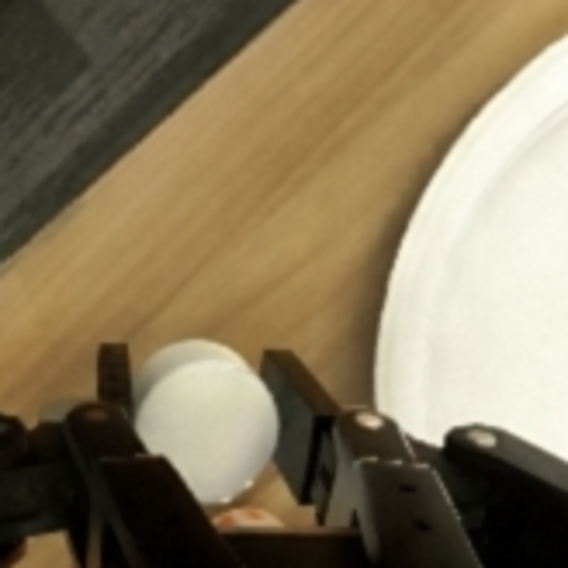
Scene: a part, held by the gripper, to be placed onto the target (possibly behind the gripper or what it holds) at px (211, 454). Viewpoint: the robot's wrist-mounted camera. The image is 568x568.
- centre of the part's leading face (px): [192, 404]
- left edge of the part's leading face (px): [126, 404]
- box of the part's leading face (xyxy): [127, 340, 258, 465]
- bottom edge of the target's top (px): [209, 506]
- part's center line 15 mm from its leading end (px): [203, 425]
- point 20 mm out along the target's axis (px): [237, 483]
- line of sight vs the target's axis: 27 degrees
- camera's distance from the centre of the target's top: 18.8 cm
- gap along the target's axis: 9.7 mm
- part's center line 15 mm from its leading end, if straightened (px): [211, 422]
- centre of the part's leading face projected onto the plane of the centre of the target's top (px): [182, 394]
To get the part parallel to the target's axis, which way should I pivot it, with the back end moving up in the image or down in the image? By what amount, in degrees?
3 degrees up
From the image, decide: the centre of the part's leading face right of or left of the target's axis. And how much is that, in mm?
8.7 mm left
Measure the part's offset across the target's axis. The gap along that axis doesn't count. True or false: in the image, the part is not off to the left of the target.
False
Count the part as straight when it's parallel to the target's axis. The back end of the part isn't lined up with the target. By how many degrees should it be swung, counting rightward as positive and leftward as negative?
+7°
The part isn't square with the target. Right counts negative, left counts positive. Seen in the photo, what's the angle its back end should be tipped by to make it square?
-7°
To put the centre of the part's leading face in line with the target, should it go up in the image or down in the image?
down
